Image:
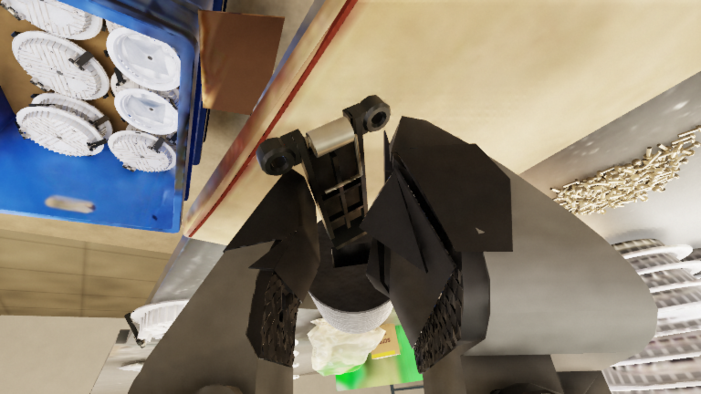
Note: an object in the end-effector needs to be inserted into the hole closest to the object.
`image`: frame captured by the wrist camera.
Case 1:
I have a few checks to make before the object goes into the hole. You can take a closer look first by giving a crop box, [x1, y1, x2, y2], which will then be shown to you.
[240, 100, 440, 300]
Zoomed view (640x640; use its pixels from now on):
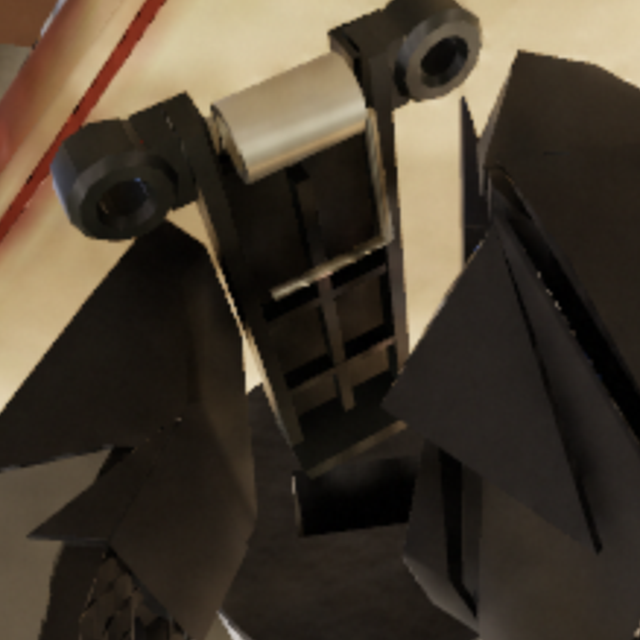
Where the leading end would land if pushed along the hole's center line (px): [355, 469]
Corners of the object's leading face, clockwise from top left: [280, 431], [395, 370], [426, 416], [308, 481]
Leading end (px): [353, 424]
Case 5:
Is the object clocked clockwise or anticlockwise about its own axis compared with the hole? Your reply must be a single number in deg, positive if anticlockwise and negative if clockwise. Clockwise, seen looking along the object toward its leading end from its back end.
21
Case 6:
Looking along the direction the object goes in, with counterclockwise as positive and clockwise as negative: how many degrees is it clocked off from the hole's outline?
21°
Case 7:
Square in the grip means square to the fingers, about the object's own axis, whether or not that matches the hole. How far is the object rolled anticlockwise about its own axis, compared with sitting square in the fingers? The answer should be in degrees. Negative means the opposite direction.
27
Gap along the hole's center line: 12 mm
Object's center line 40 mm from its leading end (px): [302, 176]
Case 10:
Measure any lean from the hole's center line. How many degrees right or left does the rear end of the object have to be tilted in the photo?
4° right.
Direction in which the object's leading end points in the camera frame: [0.09, 0.56, 0.82]
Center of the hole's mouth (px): [363, 494]
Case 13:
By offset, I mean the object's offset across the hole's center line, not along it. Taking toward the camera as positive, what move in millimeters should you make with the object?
3 mm
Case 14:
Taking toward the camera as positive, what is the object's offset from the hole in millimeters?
-3 mm
